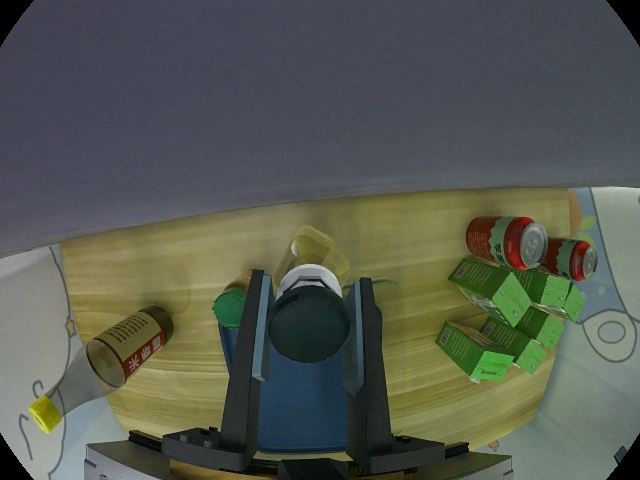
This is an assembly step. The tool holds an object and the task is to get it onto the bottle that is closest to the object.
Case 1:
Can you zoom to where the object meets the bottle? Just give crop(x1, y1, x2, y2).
crop(230, 250, 370, 390)
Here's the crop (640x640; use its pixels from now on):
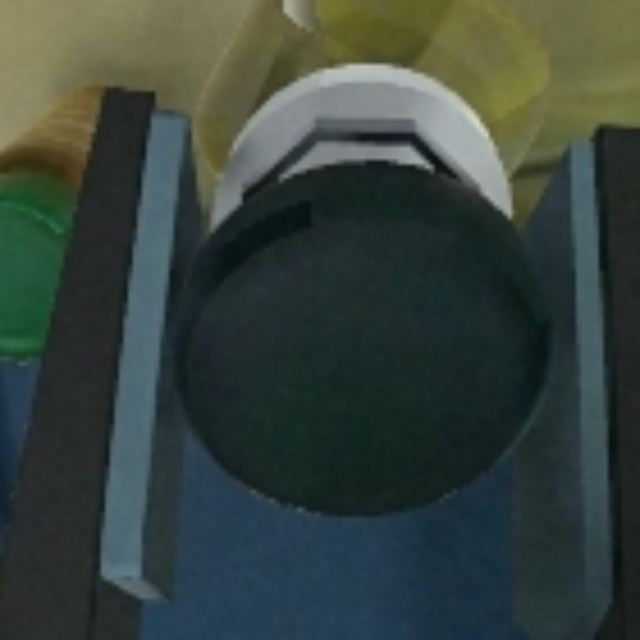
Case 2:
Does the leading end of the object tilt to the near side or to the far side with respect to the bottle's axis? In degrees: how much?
4 degrees to the near side
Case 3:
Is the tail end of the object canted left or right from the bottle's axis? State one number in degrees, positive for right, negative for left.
2
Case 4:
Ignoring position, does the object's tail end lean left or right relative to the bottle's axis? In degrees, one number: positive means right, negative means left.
2
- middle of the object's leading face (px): (361, 327)
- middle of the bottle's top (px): (362, 247)
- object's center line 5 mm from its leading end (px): (362, 355)
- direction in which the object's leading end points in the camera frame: [-0.06, -0.17, 0.98]
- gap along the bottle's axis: 20 mm
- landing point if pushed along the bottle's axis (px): (362, 247)
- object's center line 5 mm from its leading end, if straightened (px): (361, 351)
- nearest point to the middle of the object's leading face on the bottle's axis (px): (360, 327)
